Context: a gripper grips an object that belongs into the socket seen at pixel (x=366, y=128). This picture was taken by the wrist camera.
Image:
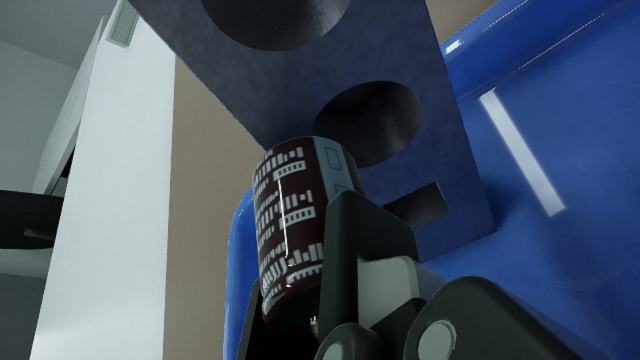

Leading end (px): [304, 174]
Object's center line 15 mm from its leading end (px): [311, 213]
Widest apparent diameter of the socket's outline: 117 px
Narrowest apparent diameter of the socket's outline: 80 px
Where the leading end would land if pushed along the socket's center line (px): [297, 151]

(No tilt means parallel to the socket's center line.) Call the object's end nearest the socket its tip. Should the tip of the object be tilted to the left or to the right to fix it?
The tip should be tilted to the left.

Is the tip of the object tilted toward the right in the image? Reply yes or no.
yes

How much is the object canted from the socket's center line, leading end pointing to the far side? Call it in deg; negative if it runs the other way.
5

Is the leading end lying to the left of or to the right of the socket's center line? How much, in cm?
2.19 cm left

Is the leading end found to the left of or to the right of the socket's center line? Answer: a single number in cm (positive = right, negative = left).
-2.19
